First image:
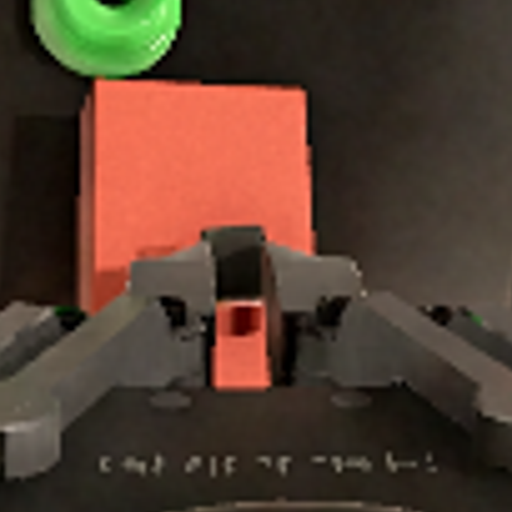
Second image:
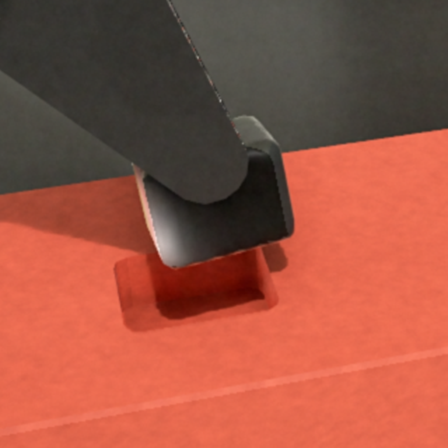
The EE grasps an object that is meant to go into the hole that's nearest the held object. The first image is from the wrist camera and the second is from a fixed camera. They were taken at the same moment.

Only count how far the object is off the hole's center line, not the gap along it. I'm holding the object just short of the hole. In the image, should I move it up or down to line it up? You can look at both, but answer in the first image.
down

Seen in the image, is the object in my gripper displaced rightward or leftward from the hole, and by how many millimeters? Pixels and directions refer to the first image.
Rightward, 0.6 mm

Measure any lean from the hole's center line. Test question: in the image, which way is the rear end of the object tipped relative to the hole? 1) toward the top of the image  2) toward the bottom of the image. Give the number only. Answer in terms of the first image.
2

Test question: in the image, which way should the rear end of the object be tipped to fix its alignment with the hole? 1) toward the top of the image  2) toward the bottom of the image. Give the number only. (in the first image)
1

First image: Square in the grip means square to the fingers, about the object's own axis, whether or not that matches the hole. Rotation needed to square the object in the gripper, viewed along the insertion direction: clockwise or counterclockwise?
Clockwise

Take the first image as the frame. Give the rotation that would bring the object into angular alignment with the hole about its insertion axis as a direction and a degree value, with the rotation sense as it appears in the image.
clockwise 3.2 deg

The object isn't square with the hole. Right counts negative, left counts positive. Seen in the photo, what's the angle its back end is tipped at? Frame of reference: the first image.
11.4°

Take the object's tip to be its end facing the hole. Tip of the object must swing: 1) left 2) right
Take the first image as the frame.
1

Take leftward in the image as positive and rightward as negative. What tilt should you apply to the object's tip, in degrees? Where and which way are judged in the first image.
11.4°
